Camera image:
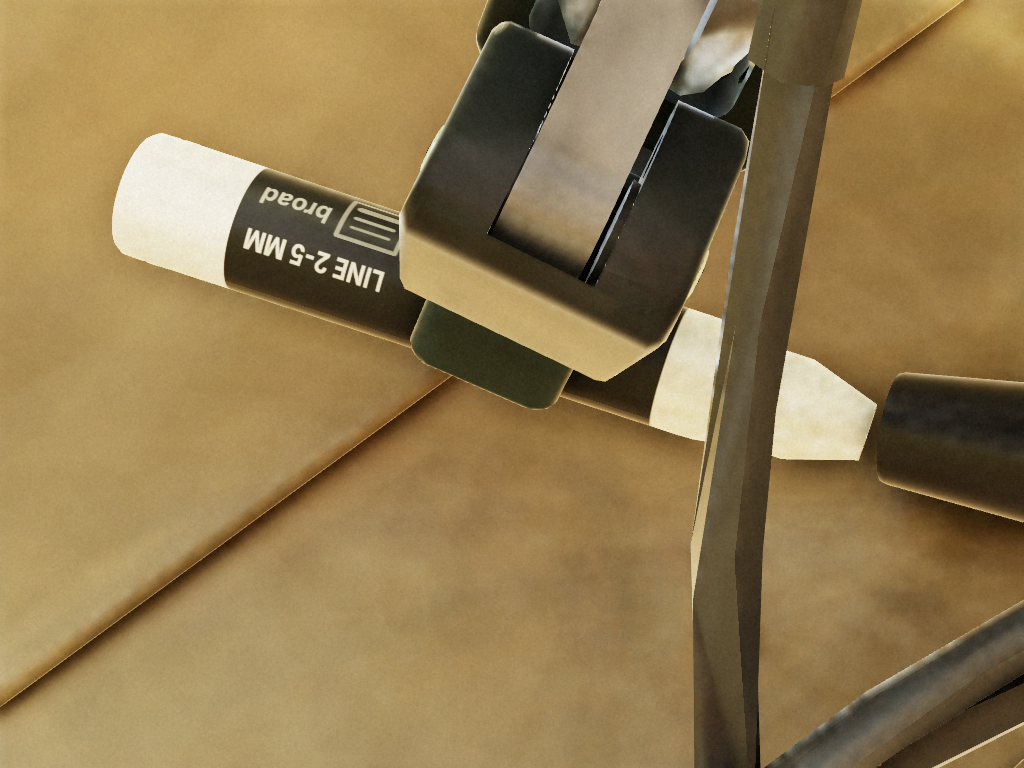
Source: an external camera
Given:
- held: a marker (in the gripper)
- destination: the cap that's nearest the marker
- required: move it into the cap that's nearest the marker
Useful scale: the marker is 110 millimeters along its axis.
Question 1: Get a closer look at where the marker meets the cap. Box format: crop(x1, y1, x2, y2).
crop(580, 210, 960, 590)
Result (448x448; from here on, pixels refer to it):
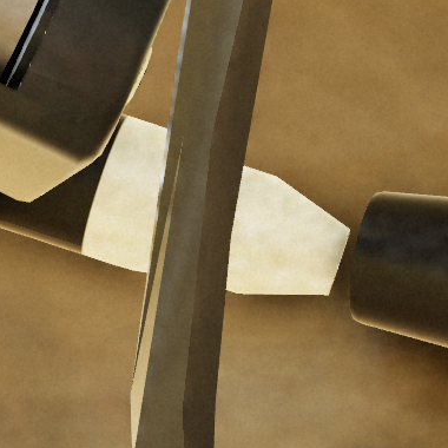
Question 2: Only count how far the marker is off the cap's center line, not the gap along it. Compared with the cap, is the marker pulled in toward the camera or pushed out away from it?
Pushed out
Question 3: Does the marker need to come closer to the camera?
Yes.
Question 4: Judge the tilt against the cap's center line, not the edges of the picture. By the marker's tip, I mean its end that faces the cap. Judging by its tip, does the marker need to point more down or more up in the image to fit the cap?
up
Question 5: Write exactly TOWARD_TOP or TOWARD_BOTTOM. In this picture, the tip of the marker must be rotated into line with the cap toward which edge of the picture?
TOWARD_TOP
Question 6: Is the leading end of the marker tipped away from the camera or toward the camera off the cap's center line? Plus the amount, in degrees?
away, 11 deg
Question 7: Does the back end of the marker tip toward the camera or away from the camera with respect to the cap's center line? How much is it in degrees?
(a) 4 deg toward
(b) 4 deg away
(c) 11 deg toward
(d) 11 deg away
c
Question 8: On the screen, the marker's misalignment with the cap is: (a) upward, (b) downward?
(b) downward
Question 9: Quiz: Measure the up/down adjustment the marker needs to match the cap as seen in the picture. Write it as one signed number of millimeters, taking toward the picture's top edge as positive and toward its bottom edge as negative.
+1.2 mm
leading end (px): [339, 262]
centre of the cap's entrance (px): [369, 256]
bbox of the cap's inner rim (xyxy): [351, 194, 385, 319]
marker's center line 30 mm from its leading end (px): [94, 181]
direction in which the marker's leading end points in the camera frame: [0.94, 0.31, -0.17]
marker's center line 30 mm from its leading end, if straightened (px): [95, 218]
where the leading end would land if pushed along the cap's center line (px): [369, 267]
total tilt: 14 deg
